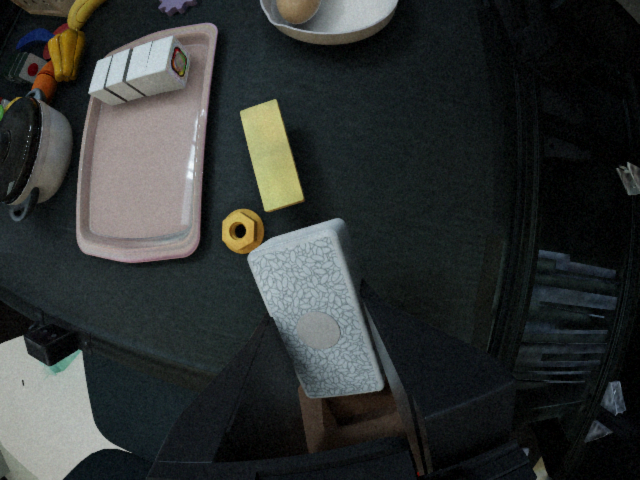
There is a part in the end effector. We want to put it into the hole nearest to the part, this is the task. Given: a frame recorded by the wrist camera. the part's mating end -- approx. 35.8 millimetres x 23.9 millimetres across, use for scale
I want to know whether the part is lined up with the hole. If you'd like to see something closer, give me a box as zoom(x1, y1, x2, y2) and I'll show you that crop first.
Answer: zoom(190, 170, 500, 480)
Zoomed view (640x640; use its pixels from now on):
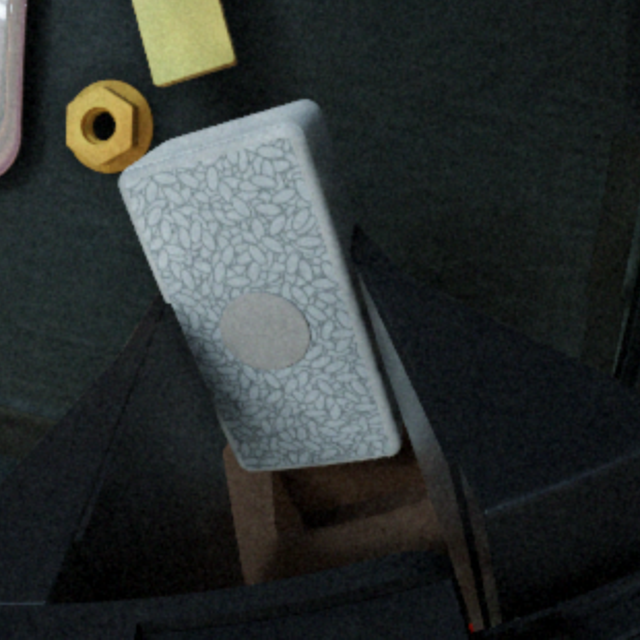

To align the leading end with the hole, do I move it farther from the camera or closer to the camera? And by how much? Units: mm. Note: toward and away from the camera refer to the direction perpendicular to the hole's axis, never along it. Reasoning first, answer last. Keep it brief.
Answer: Leading end at [328, 434], hole at [346, 478]
Gap along the axis ≈ 16.9 mm
Pushed straight in, it lands at [344, 473]
Its miss has a component of 5.6 px farther from the camera
Scale that way ≈ 3.29 px/mm
Offset = 5.6 / 3.29 = 1.7 mm
So: closer, 1.7 mm

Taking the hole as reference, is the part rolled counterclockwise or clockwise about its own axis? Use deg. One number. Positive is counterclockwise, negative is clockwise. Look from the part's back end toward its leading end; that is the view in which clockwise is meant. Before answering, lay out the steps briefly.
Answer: Across its leading end, its midline runs from [256, 443] to [404, 423]
Matched to the hole, that would run from [254, 452] to [403, 413]
So it's rolled about 12° clockwise
So: -12

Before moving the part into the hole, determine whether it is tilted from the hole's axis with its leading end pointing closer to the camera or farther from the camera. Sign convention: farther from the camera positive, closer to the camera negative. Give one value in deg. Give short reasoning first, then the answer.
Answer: If it were straight, the part would be seen about 39° from end-on
It's seen about 52° from end-on
Its back end leans 52 - 39 = 13° farther from the camera, so its leading end points closer to the camera
So: -13

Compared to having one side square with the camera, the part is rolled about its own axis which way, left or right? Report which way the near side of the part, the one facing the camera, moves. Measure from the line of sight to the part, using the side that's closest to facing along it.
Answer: left

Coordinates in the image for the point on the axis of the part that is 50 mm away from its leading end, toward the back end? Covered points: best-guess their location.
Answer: [254, 237]

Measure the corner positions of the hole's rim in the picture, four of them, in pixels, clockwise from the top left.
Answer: [270, 456], [410, 421], [432, 500], [275, 537]

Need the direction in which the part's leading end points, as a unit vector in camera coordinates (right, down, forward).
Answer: [0.32, 0.93, 0.18]
